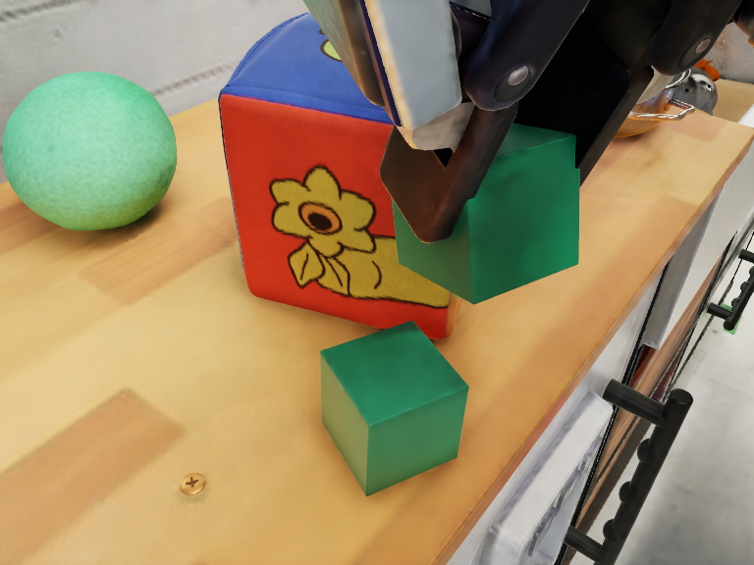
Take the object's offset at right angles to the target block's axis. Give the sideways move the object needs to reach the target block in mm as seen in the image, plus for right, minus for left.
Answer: -19.4 mm
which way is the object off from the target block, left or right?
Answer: right
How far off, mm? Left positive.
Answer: -19.4 mm
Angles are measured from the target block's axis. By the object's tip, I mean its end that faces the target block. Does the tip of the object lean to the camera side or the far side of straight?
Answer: It leans to the camera side, by 12°.
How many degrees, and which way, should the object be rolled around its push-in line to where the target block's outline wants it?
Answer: 3° clockwise.
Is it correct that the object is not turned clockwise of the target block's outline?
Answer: Yes
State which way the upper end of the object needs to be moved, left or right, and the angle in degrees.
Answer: Right, 10 degrees
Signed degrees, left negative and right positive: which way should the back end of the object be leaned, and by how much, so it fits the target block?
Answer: +10°
